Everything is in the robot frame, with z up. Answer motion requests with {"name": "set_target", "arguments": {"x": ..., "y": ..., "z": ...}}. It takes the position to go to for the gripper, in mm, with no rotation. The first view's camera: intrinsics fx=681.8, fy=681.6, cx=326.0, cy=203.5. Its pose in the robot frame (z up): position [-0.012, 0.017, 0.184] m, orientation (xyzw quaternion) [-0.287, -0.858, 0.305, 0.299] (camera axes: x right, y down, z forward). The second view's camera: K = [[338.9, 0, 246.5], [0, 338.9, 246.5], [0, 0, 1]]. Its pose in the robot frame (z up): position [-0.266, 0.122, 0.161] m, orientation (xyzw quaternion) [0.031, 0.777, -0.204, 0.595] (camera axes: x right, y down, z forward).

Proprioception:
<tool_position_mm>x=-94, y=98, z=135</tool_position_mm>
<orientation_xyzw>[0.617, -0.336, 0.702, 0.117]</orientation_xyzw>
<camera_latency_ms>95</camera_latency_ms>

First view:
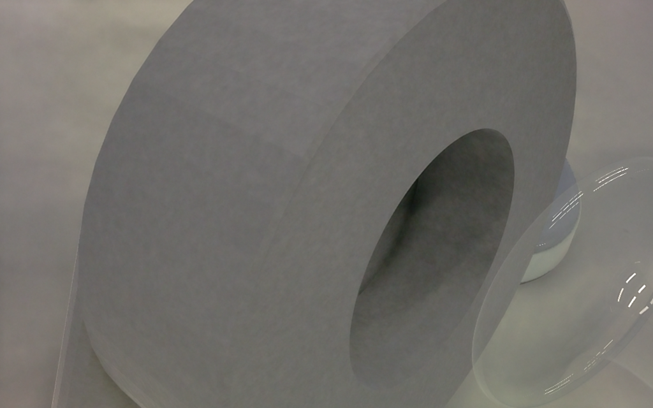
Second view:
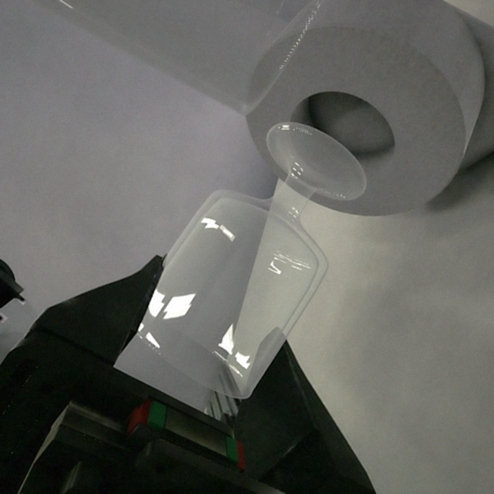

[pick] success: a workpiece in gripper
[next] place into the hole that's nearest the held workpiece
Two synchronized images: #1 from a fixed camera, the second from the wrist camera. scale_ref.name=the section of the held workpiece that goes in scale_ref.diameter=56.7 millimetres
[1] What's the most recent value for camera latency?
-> 95 ms
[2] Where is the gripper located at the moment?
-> x=-94, y=98, z=135
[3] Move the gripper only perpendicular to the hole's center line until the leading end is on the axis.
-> {"name": "set_target", "arguments": {"x": -87, "y": 100, "z": 130}}
